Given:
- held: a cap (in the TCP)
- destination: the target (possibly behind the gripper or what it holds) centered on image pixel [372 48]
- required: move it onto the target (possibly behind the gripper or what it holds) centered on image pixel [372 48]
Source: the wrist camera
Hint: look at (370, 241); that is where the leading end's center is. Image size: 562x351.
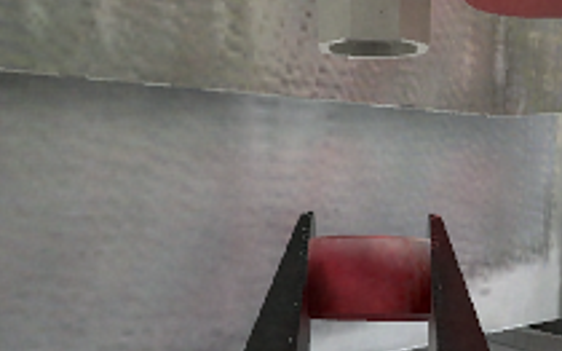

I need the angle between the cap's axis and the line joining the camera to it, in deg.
85°
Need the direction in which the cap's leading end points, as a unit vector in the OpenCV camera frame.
[0.01, -0.98, 0.18]
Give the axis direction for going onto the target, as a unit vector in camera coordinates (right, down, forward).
[0.01, -1.00, -0.02]
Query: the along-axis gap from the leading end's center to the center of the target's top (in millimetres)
30.8 mm
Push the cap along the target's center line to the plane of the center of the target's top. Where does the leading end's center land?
(373, 60)
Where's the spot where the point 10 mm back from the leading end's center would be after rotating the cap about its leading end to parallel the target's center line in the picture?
(369, 299)
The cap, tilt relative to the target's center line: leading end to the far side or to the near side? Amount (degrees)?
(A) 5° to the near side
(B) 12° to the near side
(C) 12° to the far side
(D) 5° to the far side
C
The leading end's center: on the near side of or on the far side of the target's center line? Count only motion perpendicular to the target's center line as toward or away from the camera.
far side
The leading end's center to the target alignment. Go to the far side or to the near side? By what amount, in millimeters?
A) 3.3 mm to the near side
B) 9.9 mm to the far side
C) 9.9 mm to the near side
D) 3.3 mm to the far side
C
